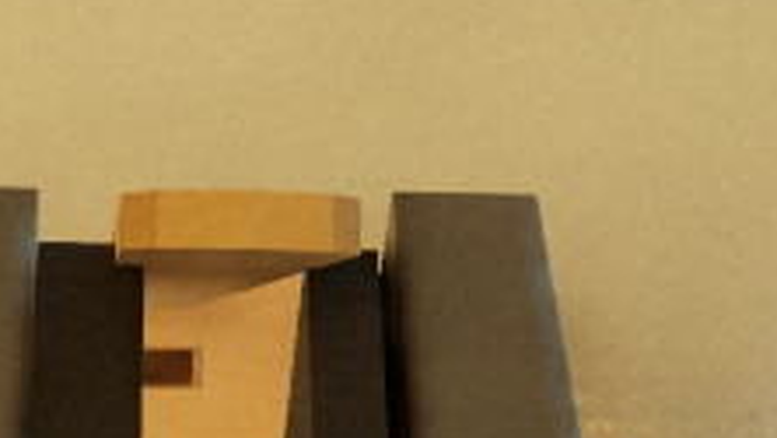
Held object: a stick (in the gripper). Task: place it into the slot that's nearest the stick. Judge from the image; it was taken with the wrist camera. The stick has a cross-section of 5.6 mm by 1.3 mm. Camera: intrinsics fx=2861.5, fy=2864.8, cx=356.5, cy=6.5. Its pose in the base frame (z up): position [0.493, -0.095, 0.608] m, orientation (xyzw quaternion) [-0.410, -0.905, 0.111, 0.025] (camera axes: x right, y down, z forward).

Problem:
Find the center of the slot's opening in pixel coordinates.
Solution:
(144, 366)
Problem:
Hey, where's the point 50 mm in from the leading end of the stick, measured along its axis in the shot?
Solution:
(159, 287)
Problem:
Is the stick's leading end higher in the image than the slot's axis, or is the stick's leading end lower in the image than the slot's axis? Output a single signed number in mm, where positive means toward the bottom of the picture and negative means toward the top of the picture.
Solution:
-4.5
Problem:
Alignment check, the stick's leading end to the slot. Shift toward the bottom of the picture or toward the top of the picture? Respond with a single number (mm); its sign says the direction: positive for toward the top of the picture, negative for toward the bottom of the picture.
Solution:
-4.5
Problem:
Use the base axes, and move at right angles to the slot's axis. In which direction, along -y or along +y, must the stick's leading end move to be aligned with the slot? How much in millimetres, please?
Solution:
+y, 2.9 mm
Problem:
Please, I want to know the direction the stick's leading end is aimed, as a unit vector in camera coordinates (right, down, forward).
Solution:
[-0.09, 0.11, 0.99]
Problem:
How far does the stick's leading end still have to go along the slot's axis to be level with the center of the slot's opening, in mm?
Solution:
Can't tell exactly when looking along the axis: probably 0 to 14 mm. A side view would help.
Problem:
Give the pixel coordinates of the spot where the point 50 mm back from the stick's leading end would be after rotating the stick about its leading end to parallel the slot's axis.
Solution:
(31, 184)
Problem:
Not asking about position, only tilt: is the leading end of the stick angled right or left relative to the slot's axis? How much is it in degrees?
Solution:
Left, 8°
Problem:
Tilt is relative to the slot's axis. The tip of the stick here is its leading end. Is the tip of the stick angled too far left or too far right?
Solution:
Too far left
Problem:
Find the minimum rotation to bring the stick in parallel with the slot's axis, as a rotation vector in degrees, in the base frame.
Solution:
[10, 1, 0]
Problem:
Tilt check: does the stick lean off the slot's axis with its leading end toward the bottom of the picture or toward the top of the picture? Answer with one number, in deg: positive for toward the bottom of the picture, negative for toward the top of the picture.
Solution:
-6
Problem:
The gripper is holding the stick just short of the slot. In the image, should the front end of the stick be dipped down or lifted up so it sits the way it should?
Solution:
down
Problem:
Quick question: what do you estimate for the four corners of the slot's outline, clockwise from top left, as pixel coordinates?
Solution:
(96, 349), (192, 349), (191, 384), (95, 384)
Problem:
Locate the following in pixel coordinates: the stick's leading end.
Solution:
(143, 299)
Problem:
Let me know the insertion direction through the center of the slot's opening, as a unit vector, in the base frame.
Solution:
[0.00, 0.00, -1.00]
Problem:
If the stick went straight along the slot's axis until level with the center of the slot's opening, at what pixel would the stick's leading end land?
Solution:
(146, 303)
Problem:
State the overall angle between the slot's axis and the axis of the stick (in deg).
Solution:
10°
